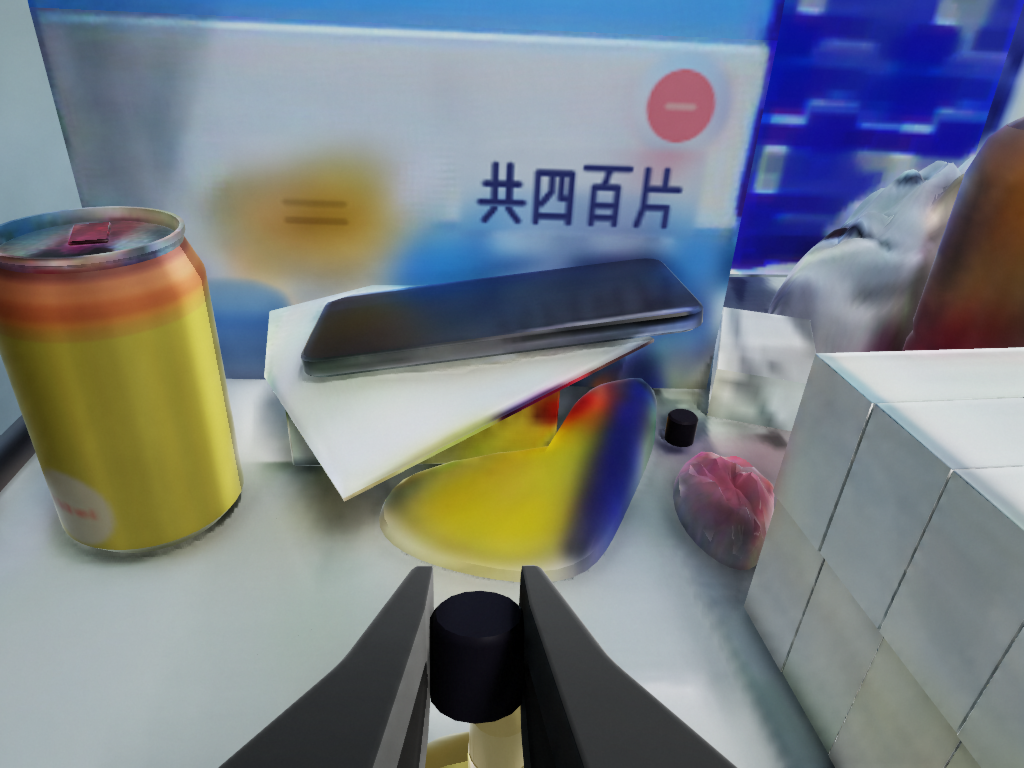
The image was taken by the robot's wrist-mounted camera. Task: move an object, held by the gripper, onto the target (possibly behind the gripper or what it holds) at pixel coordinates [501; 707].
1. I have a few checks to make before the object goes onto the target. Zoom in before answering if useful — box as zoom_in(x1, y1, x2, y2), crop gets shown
zoom_in(360, 518, 610, 768)
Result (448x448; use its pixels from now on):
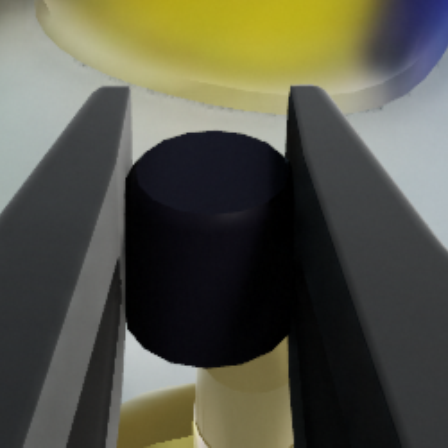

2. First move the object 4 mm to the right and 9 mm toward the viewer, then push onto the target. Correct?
No. That move goes the wrong way. Swing the object's rear end 16 deg toward the viewer, pivoting on its bottom. Shift the object 4 mm to the right and 9 mm away from the viewer. Then guide it straight on.

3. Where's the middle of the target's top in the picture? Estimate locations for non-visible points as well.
(253, 340)

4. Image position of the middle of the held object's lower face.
(210, 313)

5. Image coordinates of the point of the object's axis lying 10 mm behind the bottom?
(212, 211)

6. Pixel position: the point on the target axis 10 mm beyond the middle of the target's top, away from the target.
(256, 273)

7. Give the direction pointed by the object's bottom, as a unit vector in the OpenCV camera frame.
[-0.03, 0.98, 0.22]

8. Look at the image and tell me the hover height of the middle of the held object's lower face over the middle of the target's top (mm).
16 mm

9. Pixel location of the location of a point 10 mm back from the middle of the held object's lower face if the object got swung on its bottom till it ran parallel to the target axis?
(212, 235)

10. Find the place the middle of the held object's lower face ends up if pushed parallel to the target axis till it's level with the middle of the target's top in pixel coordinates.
(207, 425)

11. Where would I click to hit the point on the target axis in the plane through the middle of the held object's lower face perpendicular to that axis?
(259, 229)
